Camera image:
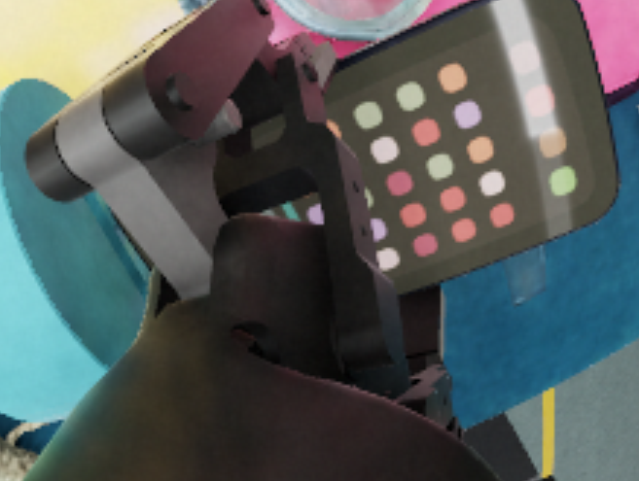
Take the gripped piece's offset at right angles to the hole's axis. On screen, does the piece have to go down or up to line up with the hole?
Up

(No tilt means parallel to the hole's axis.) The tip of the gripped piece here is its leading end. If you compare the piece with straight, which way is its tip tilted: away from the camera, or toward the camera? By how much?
Away from the camera, 14.6 degrees
